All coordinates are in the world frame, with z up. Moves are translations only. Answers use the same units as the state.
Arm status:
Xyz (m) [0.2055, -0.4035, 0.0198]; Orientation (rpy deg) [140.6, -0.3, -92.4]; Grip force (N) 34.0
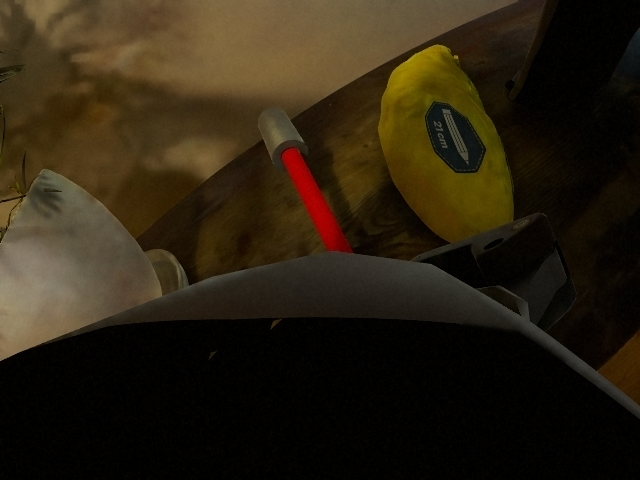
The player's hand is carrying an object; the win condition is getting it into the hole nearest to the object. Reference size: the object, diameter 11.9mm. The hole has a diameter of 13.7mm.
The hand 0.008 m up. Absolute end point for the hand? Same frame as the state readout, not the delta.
[0.2055, -0.4035, 0.0278]
